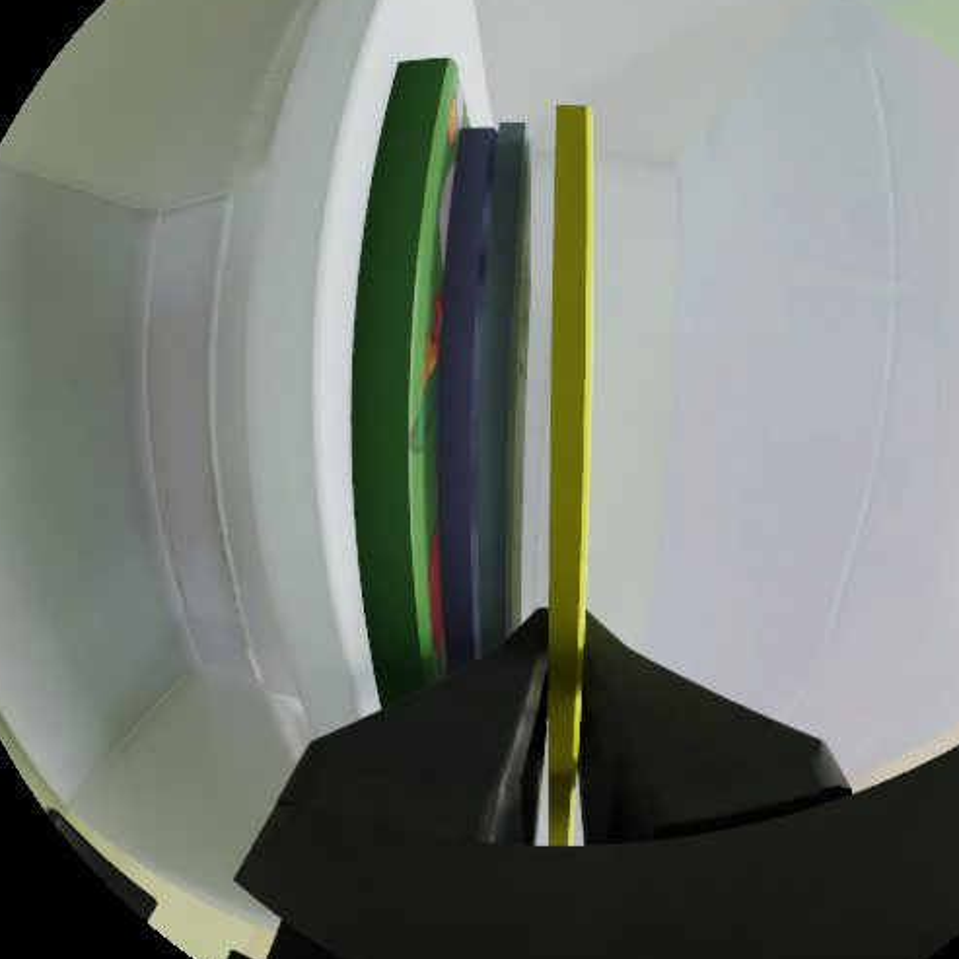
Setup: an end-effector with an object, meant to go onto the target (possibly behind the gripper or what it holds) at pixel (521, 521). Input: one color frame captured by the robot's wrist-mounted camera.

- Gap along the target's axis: 11 mm
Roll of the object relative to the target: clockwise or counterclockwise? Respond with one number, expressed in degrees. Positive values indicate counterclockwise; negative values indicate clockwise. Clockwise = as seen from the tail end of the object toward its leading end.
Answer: 0
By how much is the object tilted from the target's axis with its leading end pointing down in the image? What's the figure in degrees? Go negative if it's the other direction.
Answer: 0
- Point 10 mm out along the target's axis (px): x=550, y=522
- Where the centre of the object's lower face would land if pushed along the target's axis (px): x=520, y=575
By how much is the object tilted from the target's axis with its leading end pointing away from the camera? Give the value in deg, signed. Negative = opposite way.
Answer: 4
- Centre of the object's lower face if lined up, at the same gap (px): x=554, y=522
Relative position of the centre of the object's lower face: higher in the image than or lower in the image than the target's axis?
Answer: Lower
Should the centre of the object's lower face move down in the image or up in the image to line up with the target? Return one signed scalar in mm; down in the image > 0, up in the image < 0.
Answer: -19
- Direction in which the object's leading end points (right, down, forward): [-1.00, -0.01, -0.01]
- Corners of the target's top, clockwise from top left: x=534, y=122, x=520, y=866, x=521, y=641, x=530, y=285
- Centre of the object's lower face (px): x=552, y=576
